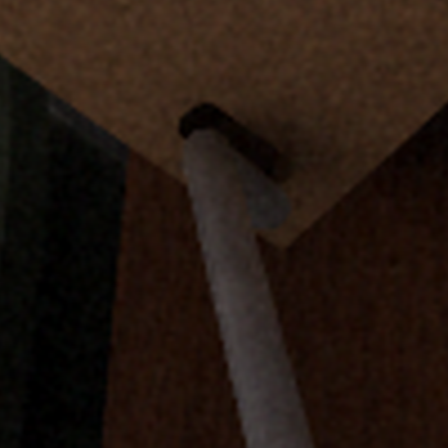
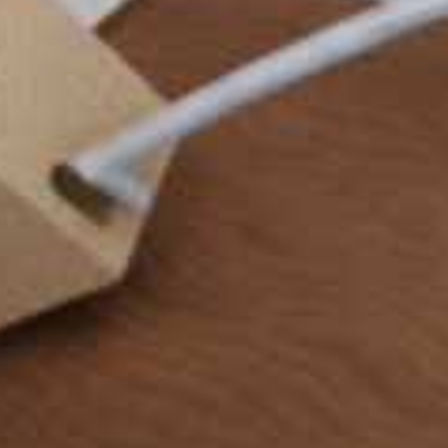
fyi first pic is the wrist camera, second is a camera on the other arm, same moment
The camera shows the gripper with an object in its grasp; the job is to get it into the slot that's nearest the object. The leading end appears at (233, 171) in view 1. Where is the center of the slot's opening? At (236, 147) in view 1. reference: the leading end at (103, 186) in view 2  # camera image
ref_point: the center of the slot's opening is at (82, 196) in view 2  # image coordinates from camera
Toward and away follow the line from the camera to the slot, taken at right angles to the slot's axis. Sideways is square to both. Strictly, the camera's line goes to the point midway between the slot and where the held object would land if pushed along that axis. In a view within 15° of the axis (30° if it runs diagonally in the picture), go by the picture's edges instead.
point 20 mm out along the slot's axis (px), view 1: (227, 242)
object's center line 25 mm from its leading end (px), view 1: (258, 267)
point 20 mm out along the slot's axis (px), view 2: (165, 161)
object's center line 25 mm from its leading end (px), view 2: (220, 124)
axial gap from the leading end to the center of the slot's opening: 5.4 mm
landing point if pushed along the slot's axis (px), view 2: (81, 195)
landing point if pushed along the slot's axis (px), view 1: (235, 147)

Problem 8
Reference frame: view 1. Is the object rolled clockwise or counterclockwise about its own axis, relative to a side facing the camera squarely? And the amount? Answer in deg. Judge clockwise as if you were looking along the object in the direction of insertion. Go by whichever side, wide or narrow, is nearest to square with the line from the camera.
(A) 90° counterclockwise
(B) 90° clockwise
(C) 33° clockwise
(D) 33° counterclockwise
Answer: D

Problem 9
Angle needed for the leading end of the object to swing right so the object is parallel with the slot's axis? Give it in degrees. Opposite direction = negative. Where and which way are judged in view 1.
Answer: 9

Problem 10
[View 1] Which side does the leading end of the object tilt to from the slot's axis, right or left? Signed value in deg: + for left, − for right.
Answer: 9

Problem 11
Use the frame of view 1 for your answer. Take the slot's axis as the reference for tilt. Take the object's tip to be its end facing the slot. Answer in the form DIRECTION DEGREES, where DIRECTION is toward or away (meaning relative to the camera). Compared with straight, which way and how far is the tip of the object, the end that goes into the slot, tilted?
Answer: away 10

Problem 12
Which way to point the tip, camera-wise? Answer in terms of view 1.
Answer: Toward the camera.

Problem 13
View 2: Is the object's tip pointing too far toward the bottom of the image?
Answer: Yes

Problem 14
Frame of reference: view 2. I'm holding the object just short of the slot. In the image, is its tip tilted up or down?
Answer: Down
